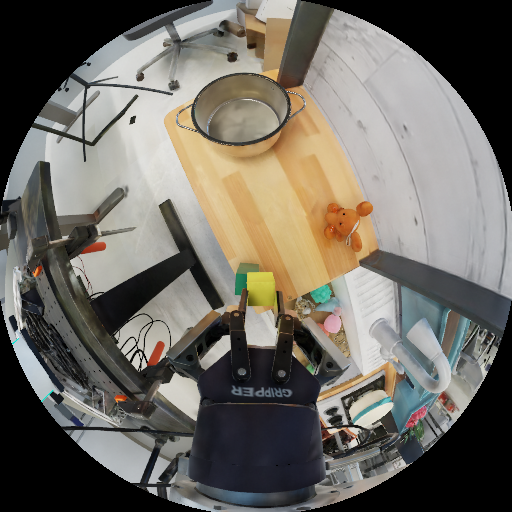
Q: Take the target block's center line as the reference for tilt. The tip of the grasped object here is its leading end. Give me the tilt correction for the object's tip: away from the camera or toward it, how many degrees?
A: Away from the camera, 4°

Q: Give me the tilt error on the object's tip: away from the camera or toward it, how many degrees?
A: Toward the camera, 4°

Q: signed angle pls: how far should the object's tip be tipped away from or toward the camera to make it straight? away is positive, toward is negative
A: +4°

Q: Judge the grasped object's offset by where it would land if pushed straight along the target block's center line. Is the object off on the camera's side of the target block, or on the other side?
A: the camera's side

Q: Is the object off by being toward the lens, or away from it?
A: Toward the lens, 5.6 mm.

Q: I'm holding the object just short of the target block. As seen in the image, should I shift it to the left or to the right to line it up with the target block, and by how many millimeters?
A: To the left, 15.6 mm

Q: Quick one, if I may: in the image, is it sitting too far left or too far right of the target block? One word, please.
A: right

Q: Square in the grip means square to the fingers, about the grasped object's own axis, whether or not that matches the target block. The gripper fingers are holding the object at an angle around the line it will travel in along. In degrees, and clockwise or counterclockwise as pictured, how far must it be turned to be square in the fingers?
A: 6 degrees, clockwise

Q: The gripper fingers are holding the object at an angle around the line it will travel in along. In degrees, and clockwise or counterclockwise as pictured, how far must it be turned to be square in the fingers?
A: 6 degrees, clockwise

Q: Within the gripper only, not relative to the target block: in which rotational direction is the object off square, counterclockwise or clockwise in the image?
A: Counterclockwise

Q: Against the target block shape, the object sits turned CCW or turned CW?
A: CCW

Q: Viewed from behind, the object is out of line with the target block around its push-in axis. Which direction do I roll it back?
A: Clockwise

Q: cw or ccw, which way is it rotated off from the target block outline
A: ccw
